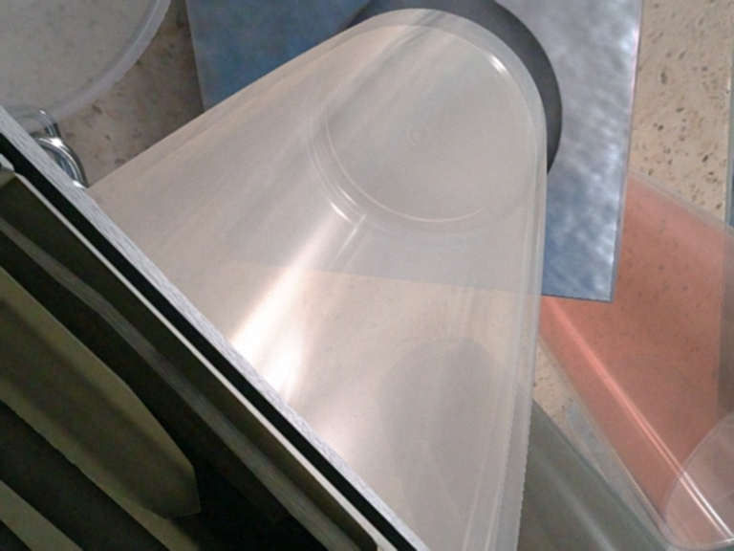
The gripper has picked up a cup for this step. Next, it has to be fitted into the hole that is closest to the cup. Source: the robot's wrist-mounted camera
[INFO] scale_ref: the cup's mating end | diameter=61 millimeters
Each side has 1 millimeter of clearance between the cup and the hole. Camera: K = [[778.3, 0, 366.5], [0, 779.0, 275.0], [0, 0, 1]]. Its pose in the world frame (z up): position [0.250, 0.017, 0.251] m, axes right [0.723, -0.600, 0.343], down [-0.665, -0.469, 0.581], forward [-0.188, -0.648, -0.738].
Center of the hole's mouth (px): (431, 118)
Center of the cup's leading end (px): (424, 128)
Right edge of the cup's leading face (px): (546, 141)
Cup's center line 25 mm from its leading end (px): (396, 176)
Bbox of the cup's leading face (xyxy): [312, 7, 546, 231]
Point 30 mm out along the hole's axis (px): (394, 160)
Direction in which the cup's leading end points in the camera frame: [0.31, -0.56, 0.77]
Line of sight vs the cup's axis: 29°
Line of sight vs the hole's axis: 23°
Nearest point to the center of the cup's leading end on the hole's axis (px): (427, 123)
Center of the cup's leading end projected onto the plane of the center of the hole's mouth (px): (429, 123)
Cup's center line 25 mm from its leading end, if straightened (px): (393, 165)

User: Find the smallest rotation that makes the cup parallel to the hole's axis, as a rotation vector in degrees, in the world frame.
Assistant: [-5, 2, -4]

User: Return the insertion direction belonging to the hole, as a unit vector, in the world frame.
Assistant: [0.40, -0.51, -0.76]

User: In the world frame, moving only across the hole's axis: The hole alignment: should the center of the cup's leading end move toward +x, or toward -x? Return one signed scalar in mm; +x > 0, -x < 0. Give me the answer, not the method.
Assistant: +1.3

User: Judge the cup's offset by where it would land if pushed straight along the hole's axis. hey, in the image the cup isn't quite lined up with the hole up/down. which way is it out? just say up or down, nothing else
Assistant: down

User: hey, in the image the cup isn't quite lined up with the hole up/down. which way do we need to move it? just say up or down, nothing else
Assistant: up

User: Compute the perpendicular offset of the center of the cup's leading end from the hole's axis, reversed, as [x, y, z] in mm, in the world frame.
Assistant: [1.3, 0.8, 0.2]

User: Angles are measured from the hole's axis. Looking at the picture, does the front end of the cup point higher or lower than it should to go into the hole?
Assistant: higher

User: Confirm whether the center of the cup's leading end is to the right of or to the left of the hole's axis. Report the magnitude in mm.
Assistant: 0.6 mm left

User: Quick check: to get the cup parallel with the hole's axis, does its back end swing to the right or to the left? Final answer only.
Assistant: Left

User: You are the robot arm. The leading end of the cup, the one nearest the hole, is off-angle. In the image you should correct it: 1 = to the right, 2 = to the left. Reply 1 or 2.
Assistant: 1
